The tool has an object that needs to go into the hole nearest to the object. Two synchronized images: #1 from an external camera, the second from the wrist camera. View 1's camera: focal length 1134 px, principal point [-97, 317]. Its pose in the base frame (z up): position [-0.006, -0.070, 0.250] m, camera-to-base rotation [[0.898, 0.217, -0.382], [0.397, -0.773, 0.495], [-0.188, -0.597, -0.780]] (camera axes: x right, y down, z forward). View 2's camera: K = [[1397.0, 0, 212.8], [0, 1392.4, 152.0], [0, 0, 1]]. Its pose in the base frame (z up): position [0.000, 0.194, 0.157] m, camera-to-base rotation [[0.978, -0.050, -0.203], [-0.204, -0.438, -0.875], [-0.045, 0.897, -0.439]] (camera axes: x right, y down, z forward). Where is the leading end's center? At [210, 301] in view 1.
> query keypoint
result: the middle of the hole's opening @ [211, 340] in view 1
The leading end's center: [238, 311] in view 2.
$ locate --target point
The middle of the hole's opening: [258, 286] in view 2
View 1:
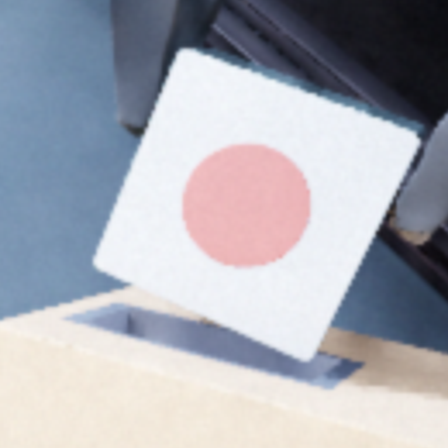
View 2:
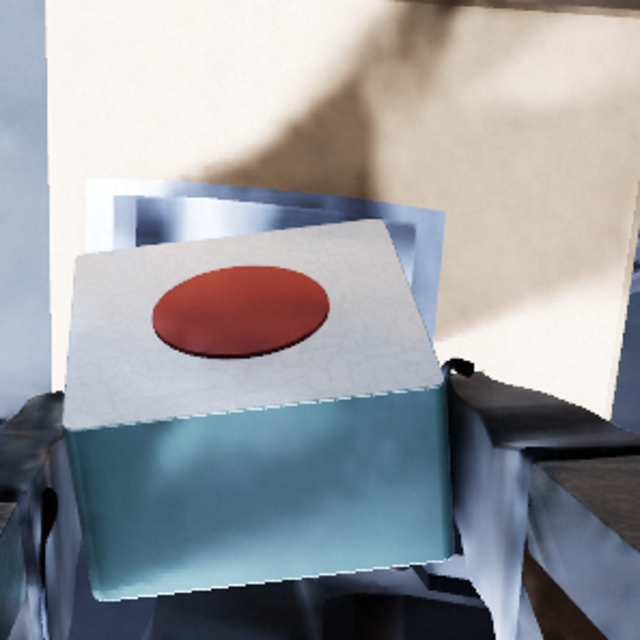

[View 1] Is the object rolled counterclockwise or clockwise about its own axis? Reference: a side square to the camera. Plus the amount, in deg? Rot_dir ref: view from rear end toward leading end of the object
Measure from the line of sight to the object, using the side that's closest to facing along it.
6.1° clockwise
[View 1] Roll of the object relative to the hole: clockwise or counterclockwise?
Counterclockwise
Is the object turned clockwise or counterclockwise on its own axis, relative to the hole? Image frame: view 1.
Counterclockwise
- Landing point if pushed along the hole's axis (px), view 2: [246, 287]
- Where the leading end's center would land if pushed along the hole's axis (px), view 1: [202, 338]
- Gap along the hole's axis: 6.3 mm
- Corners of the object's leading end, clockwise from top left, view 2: [75, 253], [383, 217], [393, 365], [99, 400]
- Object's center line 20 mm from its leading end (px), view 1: [261, 185]
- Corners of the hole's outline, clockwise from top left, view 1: [80, 322], [132, 306], [344, 359], [309, 382]
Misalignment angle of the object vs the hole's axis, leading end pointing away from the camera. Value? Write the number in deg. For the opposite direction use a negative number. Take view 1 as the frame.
5.2
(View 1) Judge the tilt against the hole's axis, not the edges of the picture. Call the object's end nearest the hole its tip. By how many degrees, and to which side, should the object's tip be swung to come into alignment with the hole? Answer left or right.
11.7 degrees, right
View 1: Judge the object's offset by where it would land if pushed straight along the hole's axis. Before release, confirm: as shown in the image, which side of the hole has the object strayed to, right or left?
Left
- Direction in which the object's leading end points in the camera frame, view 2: [-0.05, -0.39, 0.92]
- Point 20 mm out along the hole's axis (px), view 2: [232, 367]
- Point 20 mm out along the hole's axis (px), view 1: [237, 218]
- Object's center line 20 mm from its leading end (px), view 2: [250, 405]
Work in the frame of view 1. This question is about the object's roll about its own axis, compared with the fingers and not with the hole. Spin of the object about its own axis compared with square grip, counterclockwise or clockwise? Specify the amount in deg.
4.7° counterclockwise
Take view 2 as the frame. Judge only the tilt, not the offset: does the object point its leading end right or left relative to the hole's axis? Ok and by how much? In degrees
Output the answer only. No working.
12.7° left
